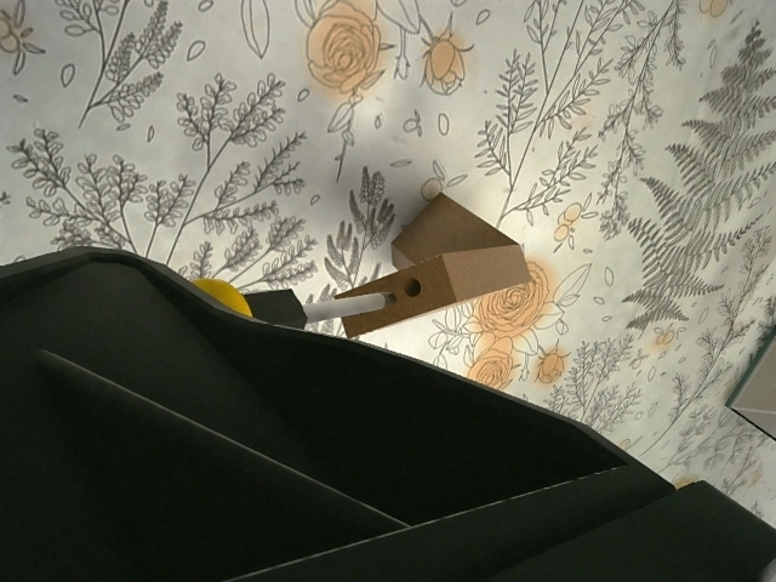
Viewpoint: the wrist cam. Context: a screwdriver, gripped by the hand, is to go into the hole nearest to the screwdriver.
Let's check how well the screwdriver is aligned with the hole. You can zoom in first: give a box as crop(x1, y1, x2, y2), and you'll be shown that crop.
crop(320, 220, 450, 350)
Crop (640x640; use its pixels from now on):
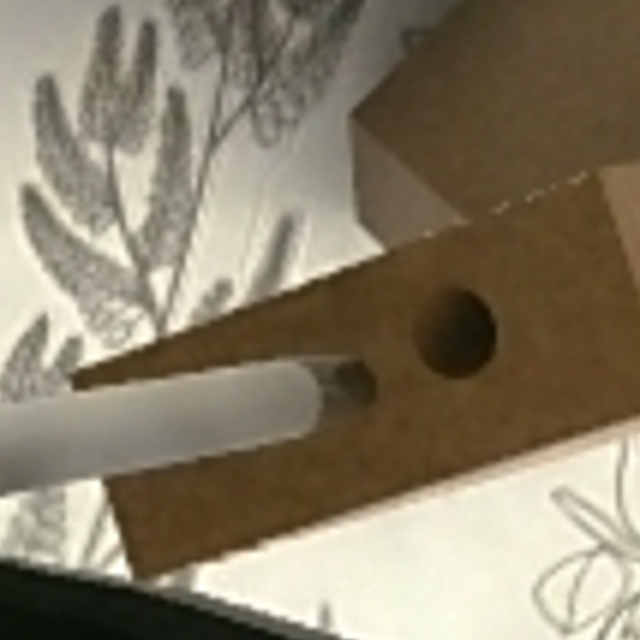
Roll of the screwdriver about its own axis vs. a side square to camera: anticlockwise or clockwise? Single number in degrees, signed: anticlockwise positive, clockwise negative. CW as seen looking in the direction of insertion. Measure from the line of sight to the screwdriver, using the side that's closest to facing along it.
8
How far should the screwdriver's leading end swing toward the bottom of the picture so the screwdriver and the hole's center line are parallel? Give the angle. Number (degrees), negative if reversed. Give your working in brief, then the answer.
Leading end at (371, 384)
30 mm back along its center line: (41, 442)
If it were straight, that would be at (37, 459)
The difference has a component of 15.6 px toward the top of the picture
At about 22.47 px/mm, that's 15.6 / 22.47 = 0.7 mm
Its back end leans asin(0.7 / 30) = 1° that way, so its leading end points toward the bottom of the picture
Final answer: -1
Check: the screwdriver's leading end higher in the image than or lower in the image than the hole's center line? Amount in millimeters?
Lower, 1.7 mm
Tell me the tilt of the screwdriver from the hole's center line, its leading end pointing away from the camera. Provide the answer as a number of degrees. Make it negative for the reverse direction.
1
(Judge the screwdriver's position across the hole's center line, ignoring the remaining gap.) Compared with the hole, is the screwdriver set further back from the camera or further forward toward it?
Further back
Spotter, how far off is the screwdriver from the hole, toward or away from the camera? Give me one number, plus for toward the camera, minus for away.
-3.7 mm
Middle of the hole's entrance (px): (454, 332)
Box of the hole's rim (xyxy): [412, 286, 496, 379]
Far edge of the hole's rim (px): (413, 341)
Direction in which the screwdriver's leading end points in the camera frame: [0.49, -0.08, 0.87]
